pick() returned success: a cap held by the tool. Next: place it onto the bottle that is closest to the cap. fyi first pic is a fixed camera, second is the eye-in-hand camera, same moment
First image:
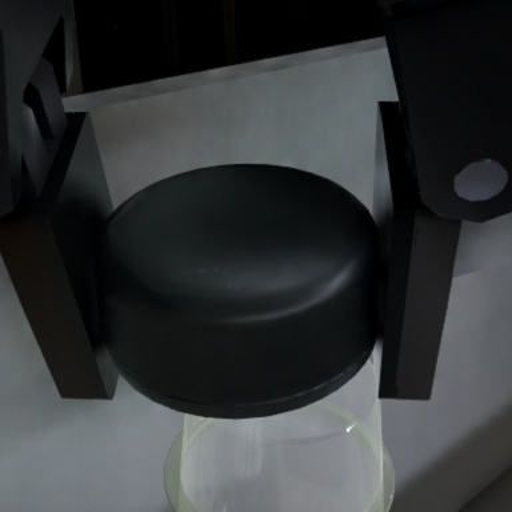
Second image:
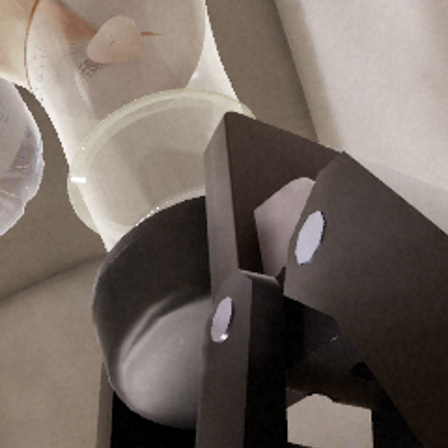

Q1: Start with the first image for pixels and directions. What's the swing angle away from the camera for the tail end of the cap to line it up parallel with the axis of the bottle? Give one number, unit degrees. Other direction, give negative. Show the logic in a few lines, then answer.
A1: Leading end at (241, 317)
10 mm back along its center line: (236, 261)
If it were straight, that would be at (240, 256)
The difference has a component of 4.2 px toward the camera
At about 3.43 px/mm, that's 4.2 / 3.43 = 1.2 mm
Its tail end leans asin(1.2 / 10) = 7° that way, so its leading end points away from the camera
Final answer: +7
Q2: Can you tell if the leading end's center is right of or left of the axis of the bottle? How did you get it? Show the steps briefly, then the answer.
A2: Leading end at (241, 317), bottle at (283, 374)
Gap along the axis ≈ 14.1 mm
Pushed straight on, it lands at (242, 394)
Its miss has a component of 40.9 px left
Scale that way ≈ 6.34 px/mm
Offset = 40.9 / 6.34 = 6.5 mm
Final answer: Left
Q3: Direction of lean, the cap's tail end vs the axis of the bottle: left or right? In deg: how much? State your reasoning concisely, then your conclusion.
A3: Leading end at (241, 317)
10 mm back along its center line: (236, 261)
If it were straight, that would be at (240, 256)
The difference has a component of 3.5 px left
At about 7.17 px/mm, that's 3.5 / 7.17 = 0.5 mm
Its tail end leans asin(0.5 / 10) = 3° that way, so its leading end points right
Final answer: 3° left
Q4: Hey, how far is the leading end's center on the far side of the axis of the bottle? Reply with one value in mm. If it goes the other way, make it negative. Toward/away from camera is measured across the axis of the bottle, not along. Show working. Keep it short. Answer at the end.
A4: The first image: leading end at (241, 317), bottle at (283, 374)
The second image: leading end at (214, 283), bottle at (200, 247)
Let g be the gap along the axis, d the offset away from the first image's camera, and s the offset to the right in the first image
s ≈ -6.4 mm
In the first image it looks 8.0 mm out along the axis: 0.79 g + 0.61 d + 0.02 s = 8.0
In the second image it looks -0.1 mm across the axis (right is positive): 0.8 d - 0.61 s = -0.1
Solving: g = 14.2 mm, d = -5.0 mm
Final answer: -5.0
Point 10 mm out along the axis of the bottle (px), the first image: (284, 322)
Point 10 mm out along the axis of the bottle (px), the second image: (218, 290)
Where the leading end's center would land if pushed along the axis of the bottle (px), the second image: (188, 220)
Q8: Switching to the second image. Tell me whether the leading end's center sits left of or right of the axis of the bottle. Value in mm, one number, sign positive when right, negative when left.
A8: -0.1
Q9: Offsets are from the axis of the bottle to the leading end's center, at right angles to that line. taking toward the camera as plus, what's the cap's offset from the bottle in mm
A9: +8.2 mm
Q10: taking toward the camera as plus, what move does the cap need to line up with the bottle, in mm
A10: -8.2 mm
